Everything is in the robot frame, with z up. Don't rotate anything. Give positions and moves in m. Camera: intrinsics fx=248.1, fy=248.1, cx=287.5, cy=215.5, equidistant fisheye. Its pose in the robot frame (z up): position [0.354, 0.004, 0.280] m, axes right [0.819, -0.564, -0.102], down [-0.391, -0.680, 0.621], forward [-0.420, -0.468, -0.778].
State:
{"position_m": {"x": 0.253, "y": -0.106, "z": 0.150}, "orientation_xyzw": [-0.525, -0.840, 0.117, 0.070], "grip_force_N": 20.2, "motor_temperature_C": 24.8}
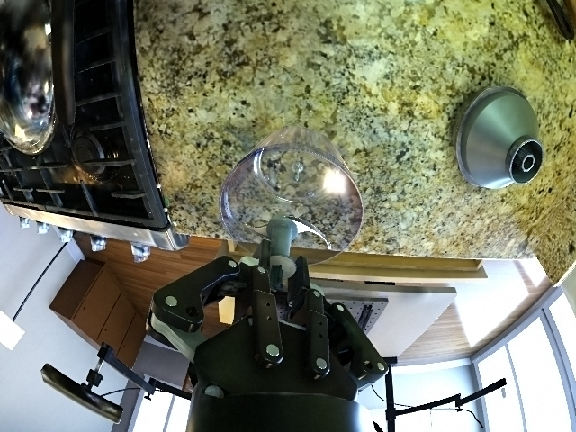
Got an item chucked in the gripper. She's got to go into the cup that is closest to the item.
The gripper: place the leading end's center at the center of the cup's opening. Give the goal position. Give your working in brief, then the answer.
Now at {"x": 0.253, "y": -0.106, "z": 0.150}
Move by {"x": 0.010, "y": 0.003, "z": -0.002}
x: 0.253 + 0.010 = 0.263
y: -0.106 + 0.003 = -0.103
z: 0.150 - 0.002 = 0.148
Final answer: {"x": 0.263, "y": -0.103, "z": 0.148}
